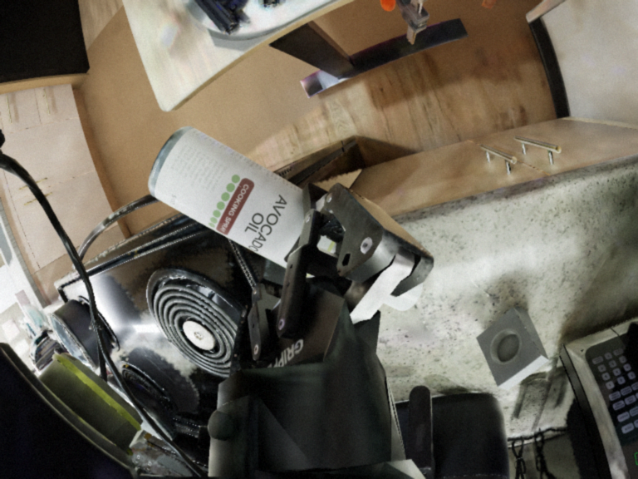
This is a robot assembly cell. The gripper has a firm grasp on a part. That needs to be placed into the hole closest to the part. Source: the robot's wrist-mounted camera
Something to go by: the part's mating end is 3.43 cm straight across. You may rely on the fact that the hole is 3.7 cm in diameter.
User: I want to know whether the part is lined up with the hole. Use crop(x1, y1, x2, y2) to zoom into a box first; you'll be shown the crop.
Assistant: crop(220, 159, 540, 479)
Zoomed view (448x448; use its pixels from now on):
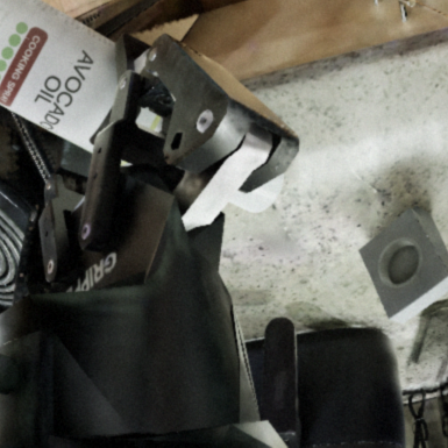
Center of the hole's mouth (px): (399, 262)
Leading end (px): (264, 187)
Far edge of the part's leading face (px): (250, 179)
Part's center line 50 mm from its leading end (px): (200, 151)
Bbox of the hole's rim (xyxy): [380, 240, 419, 284]
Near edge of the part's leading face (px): (280, 196)
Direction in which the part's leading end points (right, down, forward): [0.83, 0.47, 0.30]
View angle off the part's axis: 51.8 degrees
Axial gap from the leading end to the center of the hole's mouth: 160.9 mm
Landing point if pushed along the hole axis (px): (387, 255)
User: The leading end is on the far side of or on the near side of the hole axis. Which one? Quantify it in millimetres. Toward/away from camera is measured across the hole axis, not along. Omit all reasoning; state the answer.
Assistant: Far side, 14.8 mm
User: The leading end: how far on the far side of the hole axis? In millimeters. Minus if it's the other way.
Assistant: 14.8
